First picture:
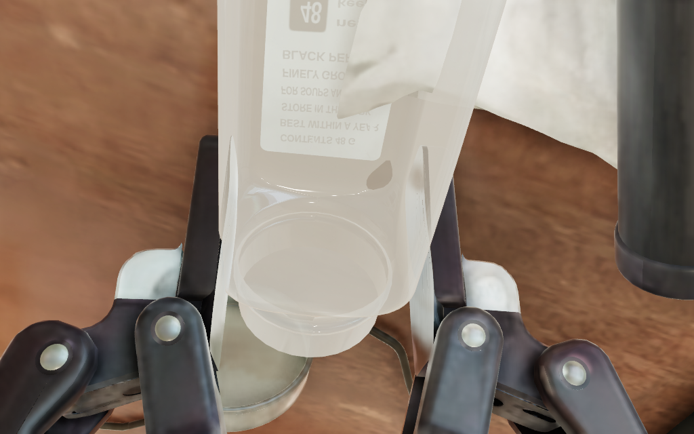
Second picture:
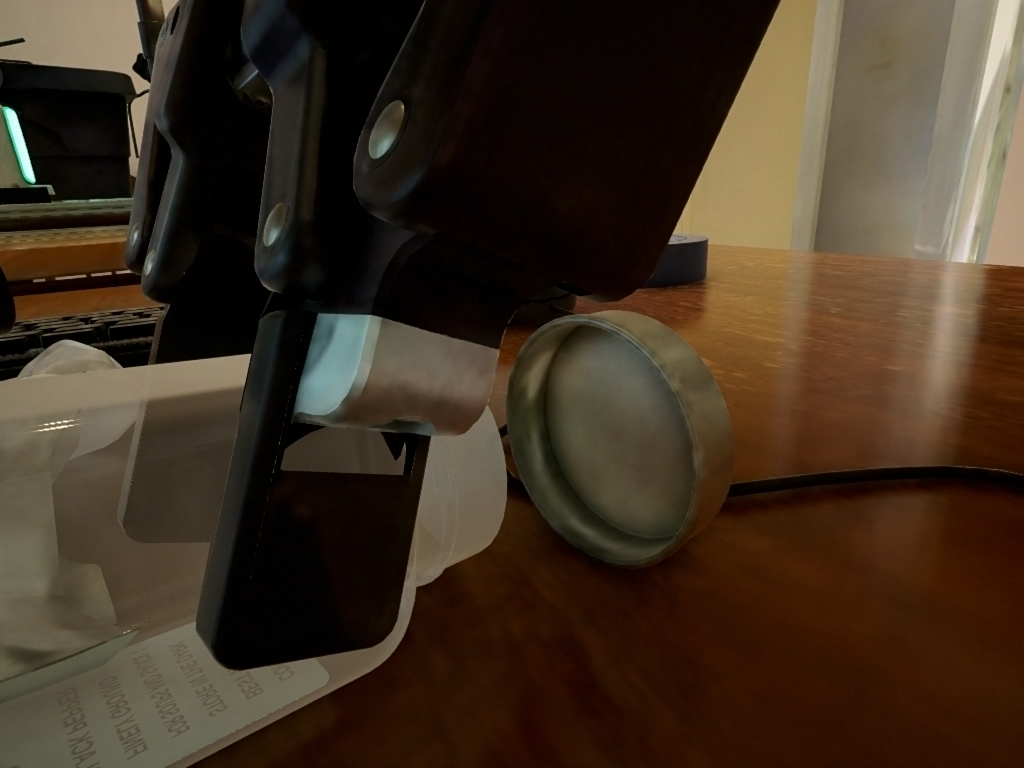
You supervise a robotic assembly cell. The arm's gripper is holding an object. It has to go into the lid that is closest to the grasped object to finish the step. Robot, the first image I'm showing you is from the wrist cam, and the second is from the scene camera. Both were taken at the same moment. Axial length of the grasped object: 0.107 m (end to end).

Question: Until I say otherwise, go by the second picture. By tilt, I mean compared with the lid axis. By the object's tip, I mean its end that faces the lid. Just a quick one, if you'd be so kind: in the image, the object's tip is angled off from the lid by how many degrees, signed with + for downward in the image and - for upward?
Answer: +3°
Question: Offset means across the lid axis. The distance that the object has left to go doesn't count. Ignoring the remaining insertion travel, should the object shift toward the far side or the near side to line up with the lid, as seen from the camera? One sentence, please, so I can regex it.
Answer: It should shift toward the near side.
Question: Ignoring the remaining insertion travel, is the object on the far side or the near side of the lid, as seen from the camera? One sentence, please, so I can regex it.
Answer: It is on the far side.
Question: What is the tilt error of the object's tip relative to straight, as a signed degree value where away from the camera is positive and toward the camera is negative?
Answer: +2°
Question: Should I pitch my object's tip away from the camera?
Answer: No.
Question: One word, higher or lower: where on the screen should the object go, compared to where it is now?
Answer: lower
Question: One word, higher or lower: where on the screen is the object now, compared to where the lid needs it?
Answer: higher
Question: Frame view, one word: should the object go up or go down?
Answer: down
